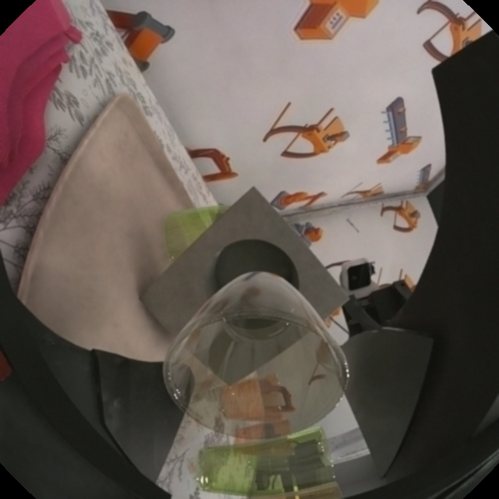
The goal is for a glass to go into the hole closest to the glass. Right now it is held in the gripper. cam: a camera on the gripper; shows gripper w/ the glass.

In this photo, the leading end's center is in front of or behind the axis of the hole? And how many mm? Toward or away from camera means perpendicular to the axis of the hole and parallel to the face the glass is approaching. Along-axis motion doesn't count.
Behind, 11.0 mm
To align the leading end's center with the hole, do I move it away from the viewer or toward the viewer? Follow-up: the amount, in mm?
Toward, 11.0 mm
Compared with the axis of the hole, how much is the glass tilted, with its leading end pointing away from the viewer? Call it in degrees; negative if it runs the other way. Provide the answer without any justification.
-3
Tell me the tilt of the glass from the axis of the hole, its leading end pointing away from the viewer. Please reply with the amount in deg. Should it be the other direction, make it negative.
-3
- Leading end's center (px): (259, 308)
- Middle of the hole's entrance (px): (251, 287)
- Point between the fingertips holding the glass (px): (256, 358)
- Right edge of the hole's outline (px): (298, 290)
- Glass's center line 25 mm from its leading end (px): (258, 326)
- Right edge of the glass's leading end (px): (298, 310)
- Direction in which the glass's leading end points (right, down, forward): [0.06, -0.20, 0.98]
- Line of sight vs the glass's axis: 26°
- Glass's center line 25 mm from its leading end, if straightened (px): (259, 324)
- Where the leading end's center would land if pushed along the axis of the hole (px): (259, 301)
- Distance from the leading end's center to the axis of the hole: 12.9 mm
